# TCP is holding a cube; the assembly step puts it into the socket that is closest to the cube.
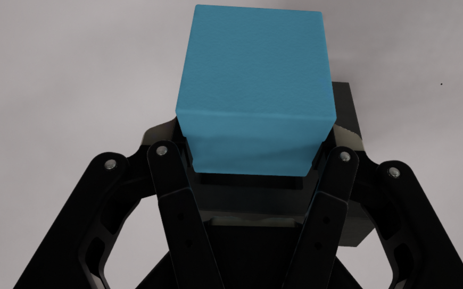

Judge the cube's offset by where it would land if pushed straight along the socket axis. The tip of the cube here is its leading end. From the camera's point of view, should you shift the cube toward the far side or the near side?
The far side
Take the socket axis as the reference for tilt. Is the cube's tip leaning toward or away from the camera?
It's leaning away from the camera.
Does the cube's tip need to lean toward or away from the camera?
It needs to lean toward the camera.
